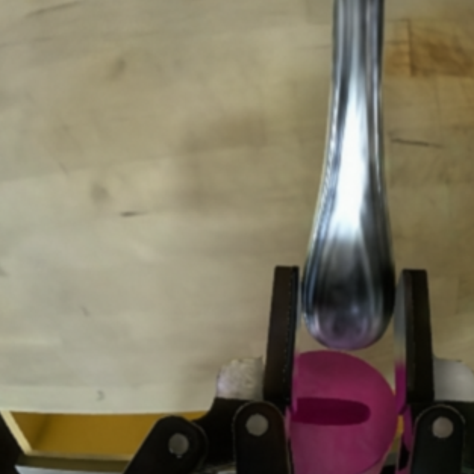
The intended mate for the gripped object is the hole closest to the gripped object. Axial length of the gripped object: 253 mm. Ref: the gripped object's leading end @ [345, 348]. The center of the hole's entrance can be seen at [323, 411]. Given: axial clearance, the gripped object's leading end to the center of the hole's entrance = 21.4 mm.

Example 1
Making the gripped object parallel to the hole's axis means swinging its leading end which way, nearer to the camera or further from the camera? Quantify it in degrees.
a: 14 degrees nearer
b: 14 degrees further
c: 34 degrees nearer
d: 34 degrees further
b
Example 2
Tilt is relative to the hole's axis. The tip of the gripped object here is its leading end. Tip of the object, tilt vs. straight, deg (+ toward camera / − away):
14°
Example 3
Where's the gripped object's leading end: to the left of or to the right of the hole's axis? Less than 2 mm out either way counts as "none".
right
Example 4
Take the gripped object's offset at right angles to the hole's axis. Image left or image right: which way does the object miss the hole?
Image right
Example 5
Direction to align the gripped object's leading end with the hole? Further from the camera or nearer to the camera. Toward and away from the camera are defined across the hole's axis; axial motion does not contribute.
nearer
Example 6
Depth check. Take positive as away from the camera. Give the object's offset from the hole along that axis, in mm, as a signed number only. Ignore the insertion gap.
+13.5
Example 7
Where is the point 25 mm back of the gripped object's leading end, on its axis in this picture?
[348, 286]
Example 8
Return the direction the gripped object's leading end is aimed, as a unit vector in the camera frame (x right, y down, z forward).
[-0.01, 0.89, 0.46]
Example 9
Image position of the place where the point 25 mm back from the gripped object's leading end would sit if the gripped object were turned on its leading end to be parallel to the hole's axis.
[349, 301]
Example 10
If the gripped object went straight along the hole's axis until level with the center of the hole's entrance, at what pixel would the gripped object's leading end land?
[342, 379]
